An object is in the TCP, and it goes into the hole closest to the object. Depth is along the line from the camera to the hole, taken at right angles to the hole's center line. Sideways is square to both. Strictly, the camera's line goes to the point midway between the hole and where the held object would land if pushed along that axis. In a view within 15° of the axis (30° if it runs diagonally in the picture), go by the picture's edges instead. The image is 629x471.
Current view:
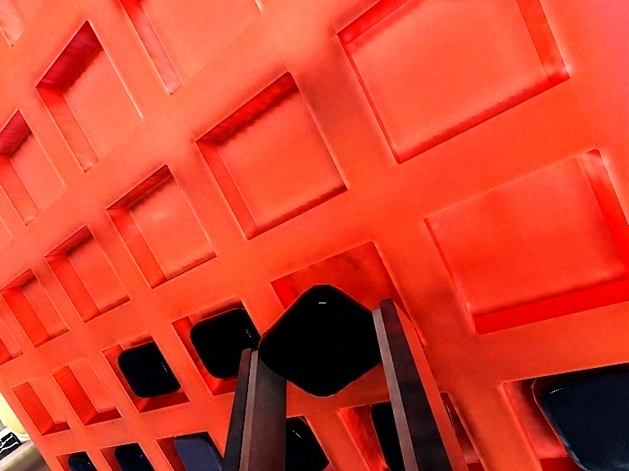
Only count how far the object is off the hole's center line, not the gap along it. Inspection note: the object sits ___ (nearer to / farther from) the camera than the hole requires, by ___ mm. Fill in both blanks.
Nearer to, 1.8 mm
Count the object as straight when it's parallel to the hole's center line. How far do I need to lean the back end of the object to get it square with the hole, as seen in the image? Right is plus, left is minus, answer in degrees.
-12°
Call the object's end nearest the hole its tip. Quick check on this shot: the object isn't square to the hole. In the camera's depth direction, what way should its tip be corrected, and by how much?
Away from the camera, 7°
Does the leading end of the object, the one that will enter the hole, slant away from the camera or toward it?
toward
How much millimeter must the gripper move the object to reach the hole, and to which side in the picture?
2.6 mm to the right
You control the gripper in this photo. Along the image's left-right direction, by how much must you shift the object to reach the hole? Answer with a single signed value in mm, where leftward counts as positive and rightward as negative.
-2.6 mm
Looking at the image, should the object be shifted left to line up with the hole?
No
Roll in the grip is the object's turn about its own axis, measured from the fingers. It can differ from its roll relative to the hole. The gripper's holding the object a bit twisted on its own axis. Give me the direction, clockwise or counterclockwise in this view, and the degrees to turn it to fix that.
Clockwise, 23°
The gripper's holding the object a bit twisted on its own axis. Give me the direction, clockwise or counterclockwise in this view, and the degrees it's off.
Counterclockwise, 23°
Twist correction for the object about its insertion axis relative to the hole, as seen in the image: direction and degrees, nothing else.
clockwise 23°
